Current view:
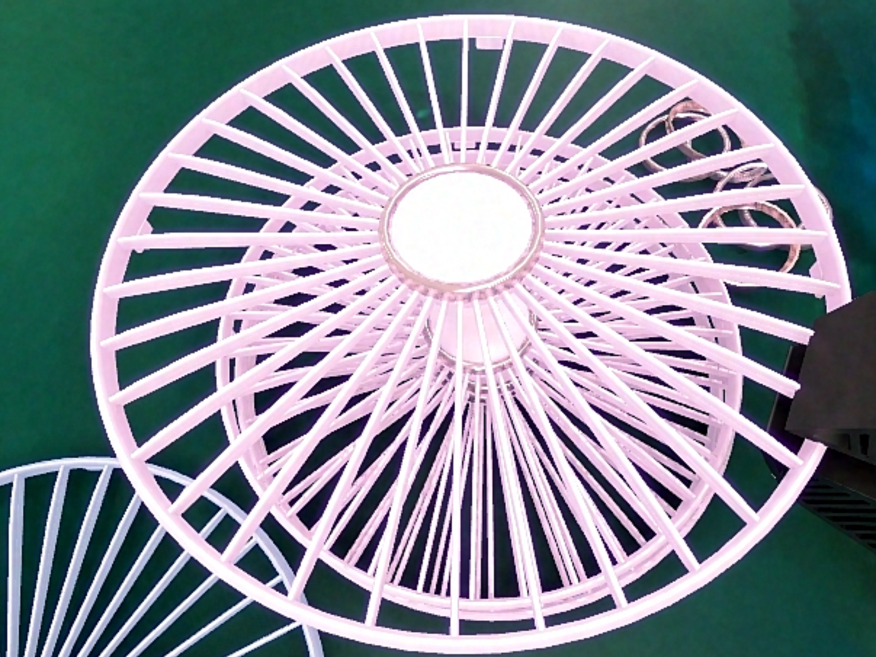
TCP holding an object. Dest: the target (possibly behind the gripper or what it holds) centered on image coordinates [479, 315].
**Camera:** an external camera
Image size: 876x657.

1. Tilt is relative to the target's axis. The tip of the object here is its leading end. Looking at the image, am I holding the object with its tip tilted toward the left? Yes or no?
No

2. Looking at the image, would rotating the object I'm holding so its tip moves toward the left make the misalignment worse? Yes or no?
No

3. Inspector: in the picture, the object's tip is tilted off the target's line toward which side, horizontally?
Right

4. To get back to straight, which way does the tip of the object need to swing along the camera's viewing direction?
Away from the camera

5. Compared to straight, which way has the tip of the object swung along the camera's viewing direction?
Toward the camera

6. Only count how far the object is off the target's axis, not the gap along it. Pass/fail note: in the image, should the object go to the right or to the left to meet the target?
To the right

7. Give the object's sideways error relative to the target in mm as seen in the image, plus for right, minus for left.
-5 mm

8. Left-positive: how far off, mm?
5 mm

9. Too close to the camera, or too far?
Too close.
